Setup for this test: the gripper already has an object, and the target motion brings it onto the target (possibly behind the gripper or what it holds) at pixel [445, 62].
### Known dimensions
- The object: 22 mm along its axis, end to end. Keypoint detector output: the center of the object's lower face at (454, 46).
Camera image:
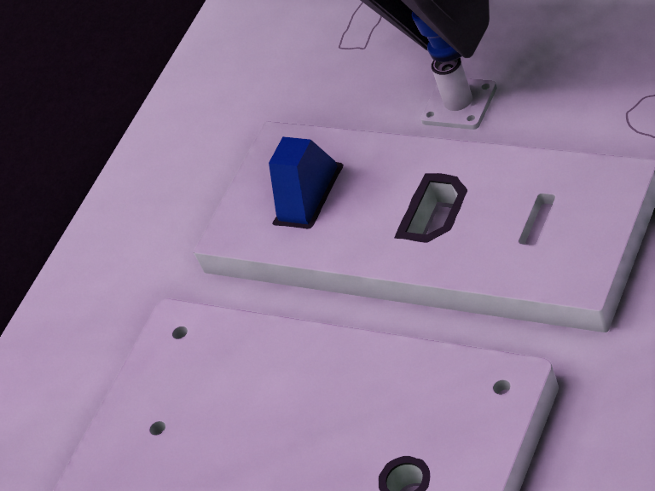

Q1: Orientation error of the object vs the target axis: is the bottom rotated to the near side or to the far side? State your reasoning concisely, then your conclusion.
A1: Bottom at (454, 46)
10 mm back along its center line: (439, 18)
If it were straight, that would be at (445, 20)
The difference has a component of 3.9 px to the far side
At about 2.38 px/mm, that's 3.9 / 2.38 = 1.6 mm
Its top leans asin(1.6 / 10) = 9° that way, so its bottom points to the near side
So: near side

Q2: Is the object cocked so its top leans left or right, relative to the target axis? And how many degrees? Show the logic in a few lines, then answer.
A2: Bottom at (454, 46)
10 mm back along its center line: (439, 18)
If it were straight, that would be at (445, 20)
The difference has a component of 5.6 px left
At about 3.72 px/mm, that's 5.6 / 3.72 = 1.5 mm
Its top leans asin(1.5 / 10) = 9° that way, so its bottom points right
So: left, 9°

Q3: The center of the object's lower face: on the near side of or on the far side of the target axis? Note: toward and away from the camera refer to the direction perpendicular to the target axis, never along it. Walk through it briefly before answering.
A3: Bottom at (454, 46), target at (445, 62)
Gap along the axis ≈ 2.5 mm
Pushed straight on, it lands at (456, 53)
Its miss has a component of 5.2 px to the far side
Scale that way ≈ 2.4 px/mm
Offset = 5.2 / 2.4 = 2.2 mm
So: far side
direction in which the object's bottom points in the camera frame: [0.44, 0.70, 0.57]
